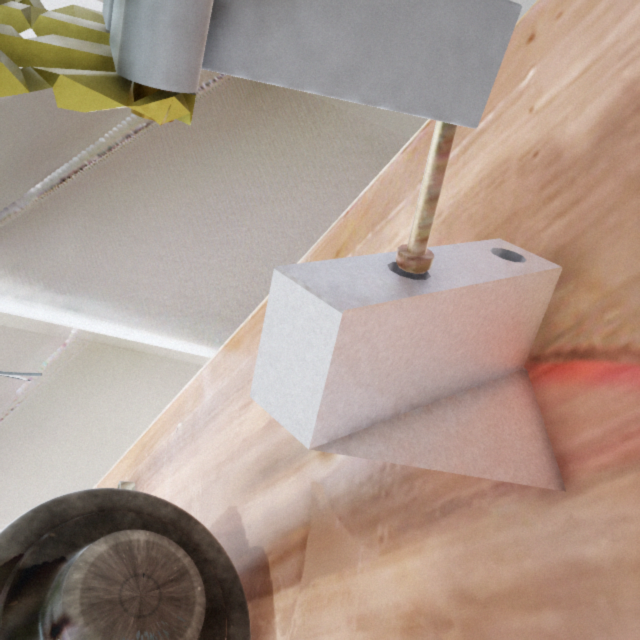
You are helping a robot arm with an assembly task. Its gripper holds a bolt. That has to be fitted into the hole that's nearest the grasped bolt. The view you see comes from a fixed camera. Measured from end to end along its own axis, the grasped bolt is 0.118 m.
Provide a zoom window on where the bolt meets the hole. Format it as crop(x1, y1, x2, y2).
crop(310, 120, 480, 290)
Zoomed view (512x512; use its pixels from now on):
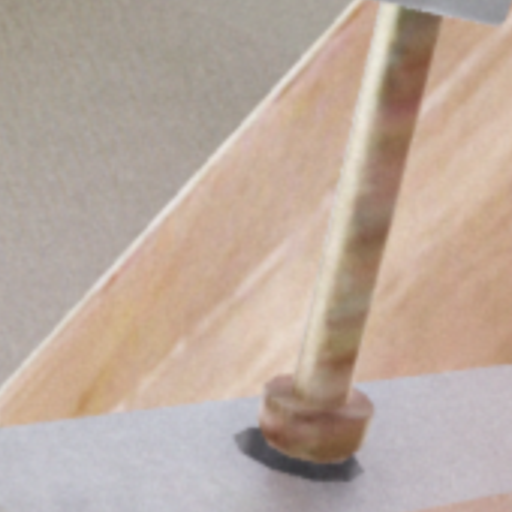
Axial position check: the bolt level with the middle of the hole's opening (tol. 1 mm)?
yes
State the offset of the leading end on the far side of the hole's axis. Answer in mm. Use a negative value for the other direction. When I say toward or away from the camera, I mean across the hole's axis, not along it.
+1.8
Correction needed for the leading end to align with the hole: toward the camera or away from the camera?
toward
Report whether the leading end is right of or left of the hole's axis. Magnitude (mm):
right, 0.5 mm
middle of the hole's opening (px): (298, 453)
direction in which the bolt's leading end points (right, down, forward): [-0.15, 0.86, 0.48]
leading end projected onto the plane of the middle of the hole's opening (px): (306, 448)
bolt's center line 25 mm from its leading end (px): (383, 131)
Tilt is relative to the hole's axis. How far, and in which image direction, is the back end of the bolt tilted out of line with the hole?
2° to the left
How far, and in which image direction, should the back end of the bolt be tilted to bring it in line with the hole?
2° to the right
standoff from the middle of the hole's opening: 0.4 mm
